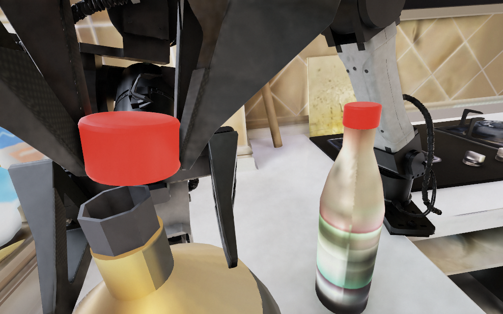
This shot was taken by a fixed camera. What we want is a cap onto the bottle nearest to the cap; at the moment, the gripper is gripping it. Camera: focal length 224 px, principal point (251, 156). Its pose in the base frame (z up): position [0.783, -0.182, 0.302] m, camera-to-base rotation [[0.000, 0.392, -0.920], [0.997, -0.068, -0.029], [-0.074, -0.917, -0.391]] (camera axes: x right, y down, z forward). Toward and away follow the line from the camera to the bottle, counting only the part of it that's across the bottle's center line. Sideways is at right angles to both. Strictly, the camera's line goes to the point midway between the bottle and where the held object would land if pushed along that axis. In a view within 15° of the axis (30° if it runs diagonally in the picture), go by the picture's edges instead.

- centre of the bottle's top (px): (116, 200)
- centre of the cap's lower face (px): (137, 169)
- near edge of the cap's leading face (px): (145, 186)
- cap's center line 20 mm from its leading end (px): (133, 117)
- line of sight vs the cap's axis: 68°
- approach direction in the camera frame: [0.07, 0.92, 0.39]
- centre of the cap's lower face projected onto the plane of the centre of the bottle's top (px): (145, 195)
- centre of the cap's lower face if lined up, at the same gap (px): (106, 173)
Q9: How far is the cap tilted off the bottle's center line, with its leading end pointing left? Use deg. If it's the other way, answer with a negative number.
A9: +10
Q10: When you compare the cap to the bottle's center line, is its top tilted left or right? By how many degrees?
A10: right, 10°
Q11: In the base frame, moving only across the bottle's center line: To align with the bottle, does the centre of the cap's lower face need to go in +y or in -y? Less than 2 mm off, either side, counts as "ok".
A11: -y
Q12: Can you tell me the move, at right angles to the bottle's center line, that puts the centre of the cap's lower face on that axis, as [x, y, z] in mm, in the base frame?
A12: [2.4, -10.6, 0.0]
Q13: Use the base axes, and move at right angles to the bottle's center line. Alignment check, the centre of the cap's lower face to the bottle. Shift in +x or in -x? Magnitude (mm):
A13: +x, 2 mm
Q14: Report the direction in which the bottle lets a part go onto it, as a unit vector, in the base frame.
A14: [0.00, 0.00, -1.00]
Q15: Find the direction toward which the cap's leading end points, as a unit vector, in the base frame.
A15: [0.07, -0.17, -0.98]
